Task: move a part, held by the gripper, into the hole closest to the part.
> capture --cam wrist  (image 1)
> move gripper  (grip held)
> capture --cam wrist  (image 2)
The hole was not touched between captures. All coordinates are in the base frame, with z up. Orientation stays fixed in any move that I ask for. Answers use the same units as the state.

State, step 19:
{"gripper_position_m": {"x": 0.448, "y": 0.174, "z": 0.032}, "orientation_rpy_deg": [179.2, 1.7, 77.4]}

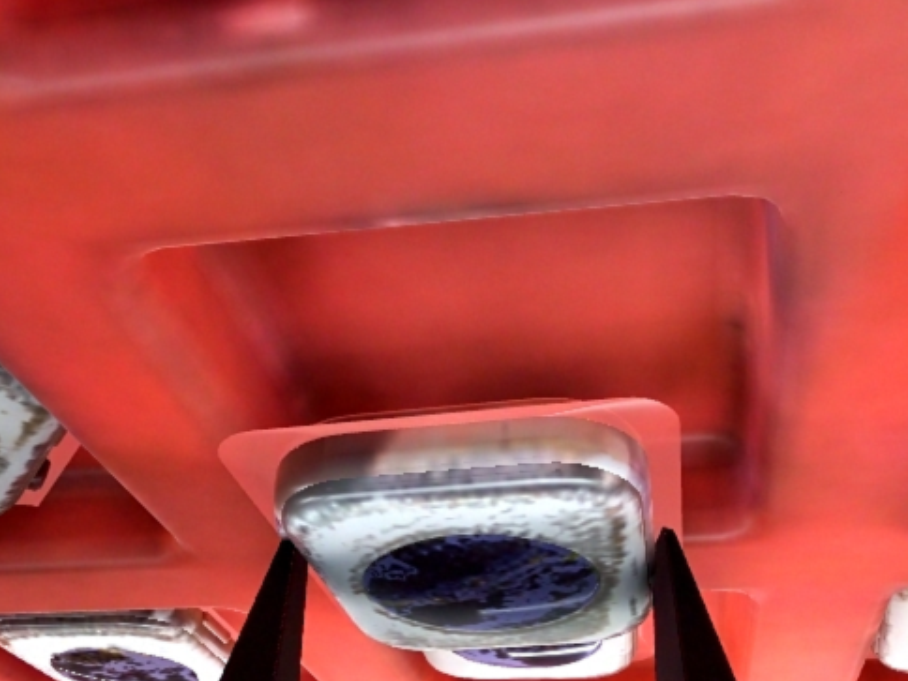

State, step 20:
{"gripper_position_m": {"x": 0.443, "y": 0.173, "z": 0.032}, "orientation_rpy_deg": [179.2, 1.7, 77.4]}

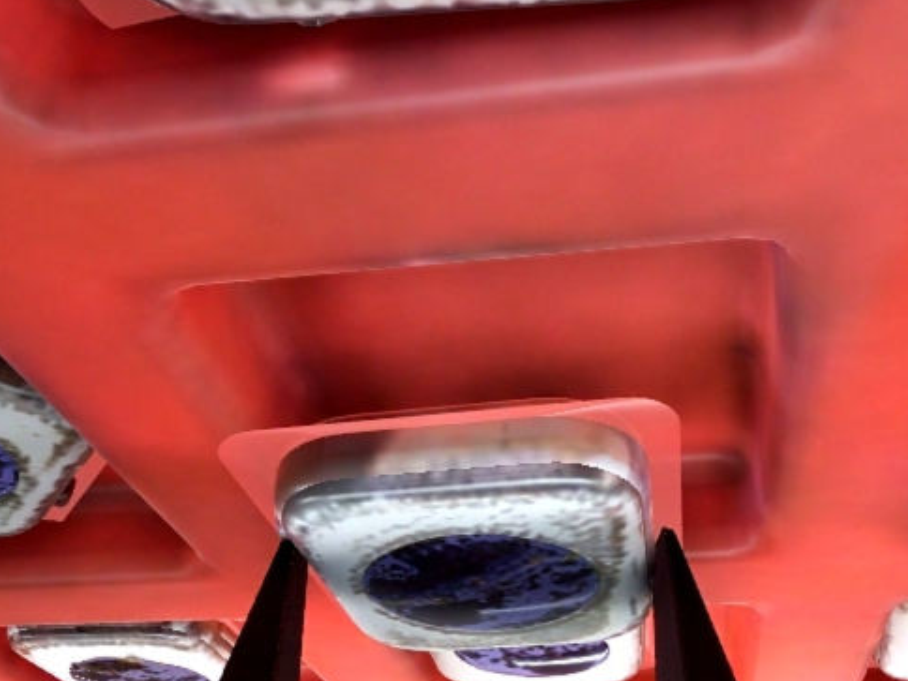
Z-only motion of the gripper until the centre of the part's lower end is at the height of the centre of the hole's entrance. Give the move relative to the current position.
{"x": 0.000, "y": 0.000, "z": -0.002}

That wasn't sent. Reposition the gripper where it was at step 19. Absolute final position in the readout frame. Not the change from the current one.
{"x": 0.448, "y": 0.174, "z": 0.032}
